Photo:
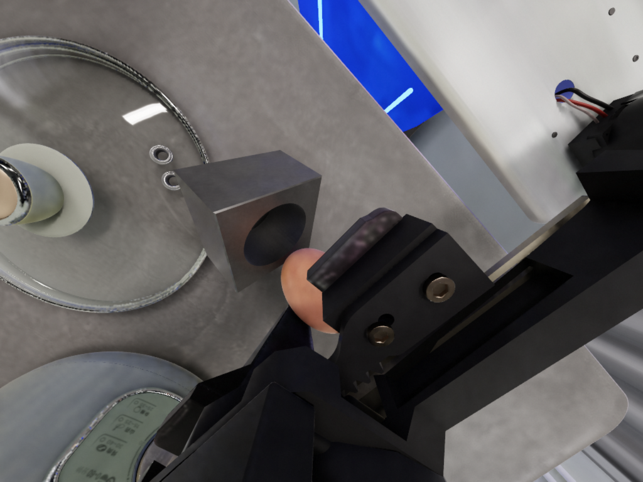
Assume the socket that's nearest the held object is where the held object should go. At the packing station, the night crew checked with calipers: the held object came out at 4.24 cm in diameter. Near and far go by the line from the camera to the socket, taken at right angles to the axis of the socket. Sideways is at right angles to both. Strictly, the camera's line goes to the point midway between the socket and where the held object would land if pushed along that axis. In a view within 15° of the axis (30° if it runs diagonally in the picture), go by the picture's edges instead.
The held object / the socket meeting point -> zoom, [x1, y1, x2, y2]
[190, 170, 330, 310]
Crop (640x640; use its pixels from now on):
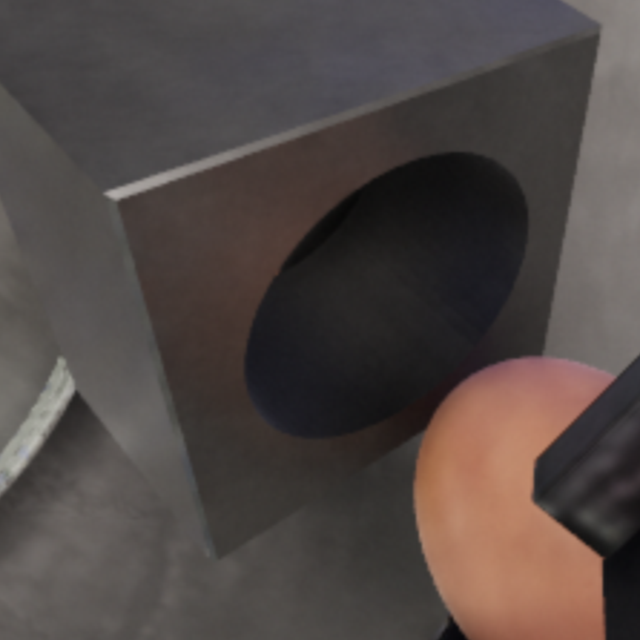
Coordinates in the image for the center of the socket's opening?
[403, 303]
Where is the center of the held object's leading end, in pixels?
[468, 389]
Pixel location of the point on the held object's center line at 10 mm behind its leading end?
[505, 436]
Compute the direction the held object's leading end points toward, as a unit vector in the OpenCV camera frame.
[-0.62, -0.69, 0.37]
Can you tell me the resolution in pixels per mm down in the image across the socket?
7.8
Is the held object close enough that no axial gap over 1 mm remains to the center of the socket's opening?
Yes
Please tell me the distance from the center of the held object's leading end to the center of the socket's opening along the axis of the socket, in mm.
1
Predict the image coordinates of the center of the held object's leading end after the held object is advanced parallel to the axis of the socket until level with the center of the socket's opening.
[464, 385]
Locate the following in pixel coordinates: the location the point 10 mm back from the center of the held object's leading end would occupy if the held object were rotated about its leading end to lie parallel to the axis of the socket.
[511, 428]
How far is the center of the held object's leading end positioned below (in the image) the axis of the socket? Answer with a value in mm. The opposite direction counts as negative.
+3
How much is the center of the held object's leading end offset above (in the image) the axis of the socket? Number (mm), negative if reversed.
-3
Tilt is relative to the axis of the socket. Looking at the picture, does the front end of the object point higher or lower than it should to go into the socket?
higher
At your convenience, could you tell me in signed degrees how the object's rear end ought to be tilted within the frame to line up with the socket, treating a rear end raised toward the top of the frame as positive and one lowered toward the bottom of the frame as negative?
+8°
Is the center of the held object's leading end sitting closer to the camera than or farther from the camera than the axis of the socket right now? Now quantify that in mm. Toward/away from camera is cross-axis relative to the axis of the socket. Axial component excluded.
28 mm farther
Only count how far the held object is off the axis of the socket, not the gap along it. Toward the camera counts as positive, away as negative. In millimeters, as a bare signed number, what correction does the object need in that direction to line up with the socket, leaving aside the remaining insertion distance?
28
